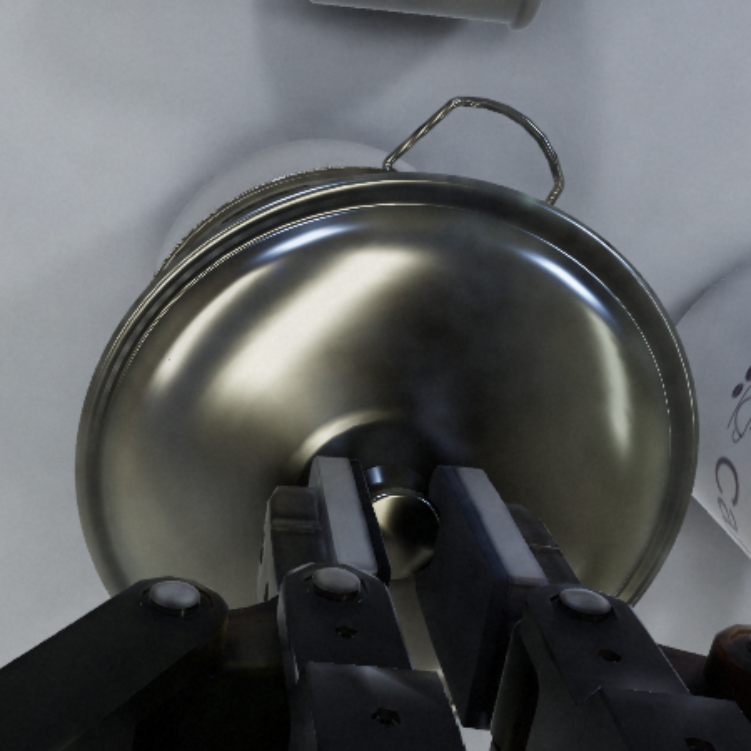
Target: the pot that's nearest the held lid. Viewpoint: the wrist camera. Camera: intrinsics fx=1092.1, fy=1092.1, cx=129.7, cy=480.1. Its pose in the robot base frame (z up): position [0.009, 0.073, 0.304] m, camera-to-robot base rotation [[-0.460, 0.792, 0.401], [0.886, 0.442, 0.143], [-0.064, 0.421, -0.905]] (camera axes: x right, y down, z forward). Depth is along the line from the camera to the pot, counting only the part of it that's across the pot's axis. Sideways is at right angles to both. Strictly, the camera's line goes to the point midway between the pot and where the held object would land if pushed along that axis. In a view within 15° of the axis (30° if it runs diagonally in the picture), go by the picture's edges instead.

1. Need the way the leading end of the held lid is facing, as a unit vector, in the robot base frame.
[-0.01, 0.00, -1.00]
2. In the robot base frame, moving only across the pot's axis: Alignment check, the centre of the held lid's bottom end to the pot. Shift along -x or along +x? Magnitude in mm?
+x, 8.0 mm
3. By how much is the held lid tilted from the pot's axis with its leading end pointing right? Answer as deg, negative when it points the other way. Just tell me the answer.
1
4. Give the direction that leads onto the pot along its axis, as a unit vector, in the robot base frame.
[0.00, 0.00, -1.00]
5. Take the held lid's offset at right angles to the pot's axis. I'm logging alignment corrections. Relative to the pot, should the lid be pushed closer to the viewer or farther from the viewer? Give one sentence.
It should be pushed farther from the viewer.
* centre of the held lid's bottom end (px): (377, 483)
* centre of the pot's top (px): (335, 382)
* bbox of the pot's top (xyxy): [125, 166, 553, 565]
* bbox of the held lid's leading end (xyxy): [76, 172, 696, 728]
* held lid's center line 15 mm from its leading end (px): (390, 527)
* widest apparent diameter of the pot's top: 433 px
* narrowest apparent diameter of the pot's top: 395 px
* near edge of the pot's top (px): (269, 179)
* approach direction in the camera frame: [0.06, -0.42, 0.90]
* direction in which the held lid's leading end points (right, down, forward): [0.07, -0.43, 0.90]
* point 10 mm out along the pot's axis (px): (340, 398)
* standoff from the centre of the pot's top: 75.2 mm
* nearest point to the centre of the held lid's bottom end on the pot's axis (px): (384, 539)
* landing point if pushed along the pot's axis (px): (329, 339)
